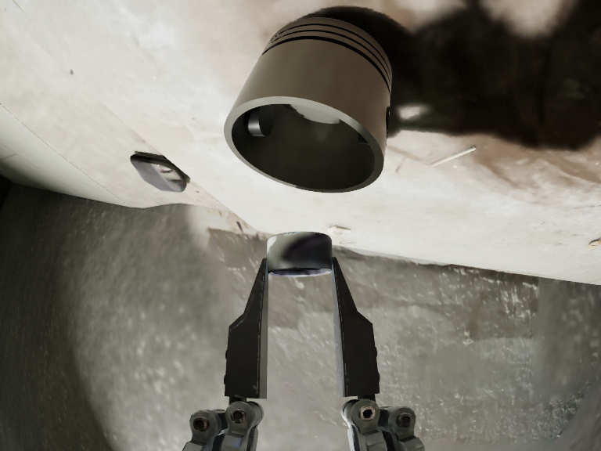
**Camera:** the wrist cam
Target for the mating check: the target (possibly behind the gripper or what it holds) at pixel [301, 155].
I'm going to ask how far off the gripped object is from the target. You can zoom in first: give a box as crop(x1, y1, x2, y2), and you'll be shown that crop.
crop(140, 0, 430, 290)
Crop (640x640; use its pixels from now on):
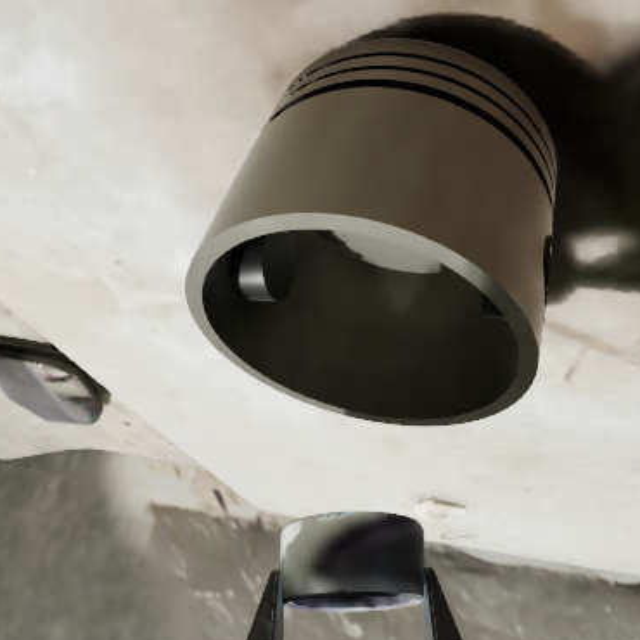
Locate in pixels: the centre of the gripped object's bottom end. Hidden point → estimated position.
[352, 529]
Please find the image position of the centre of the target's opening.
[355, 342]
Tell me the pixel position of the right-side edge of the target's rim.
[510, 387]
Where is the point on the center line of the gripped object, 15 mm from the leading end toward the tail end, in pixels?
[354, 600]
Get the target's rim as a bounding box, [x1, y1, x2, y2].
[201, 229, 519, 419]
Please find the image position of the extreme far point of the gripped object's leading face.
[346, 544]
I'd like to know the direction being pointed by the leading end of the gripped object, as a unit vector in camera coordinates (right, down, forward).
[-0.02, -0.96, 0.29]
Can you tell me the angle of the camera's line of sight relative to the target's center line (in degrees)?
59°
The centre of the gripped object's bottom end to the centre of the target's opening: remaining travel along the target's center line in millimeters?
23 mm
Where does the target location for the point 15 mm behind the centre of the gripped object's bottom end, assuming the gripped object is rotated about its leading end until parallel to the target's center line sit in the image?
[334, 598]
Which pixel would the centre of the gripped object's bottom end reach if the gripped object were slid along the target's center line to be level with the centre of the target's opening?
[378, 430]
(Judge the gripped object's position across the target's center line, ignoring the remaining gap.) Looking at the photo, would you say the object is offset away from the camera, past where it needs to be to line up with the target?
Yes
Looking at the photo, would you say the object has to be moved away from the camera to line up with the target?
No
